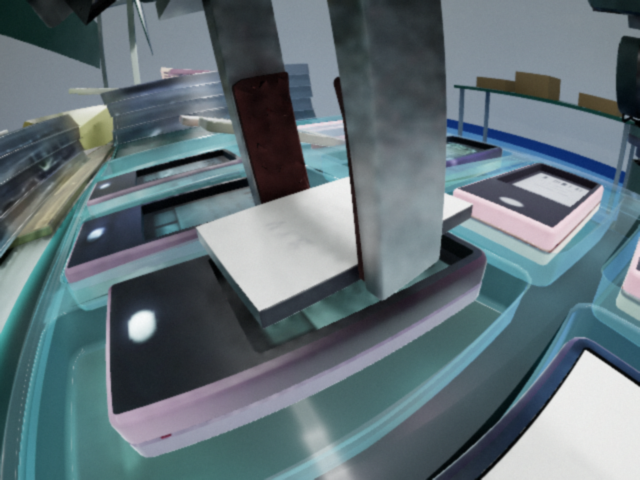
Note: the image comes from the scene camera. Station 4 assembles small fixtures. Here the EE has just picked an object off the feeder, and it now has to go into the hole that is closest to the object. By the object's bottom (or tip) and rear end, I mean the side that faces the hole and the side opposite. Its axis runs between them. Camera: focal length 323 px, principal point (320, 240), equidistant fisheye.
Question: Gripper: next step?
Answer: Twist the object 5 degrees clockwise, as seen from its rear end. Then guide it straight in.
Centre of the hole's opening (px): (341, 256)
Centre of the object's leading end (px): (339, 228)
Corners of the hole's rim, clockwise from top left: (206, 258), (385, 204), (477, 252), (254, 356)
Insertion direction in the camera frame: [0.05, 0.87, 0.48]
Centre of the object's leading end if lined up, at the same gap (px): (341, 228)
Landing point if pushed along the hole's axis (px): (340, 256)
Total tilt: 2 degrees
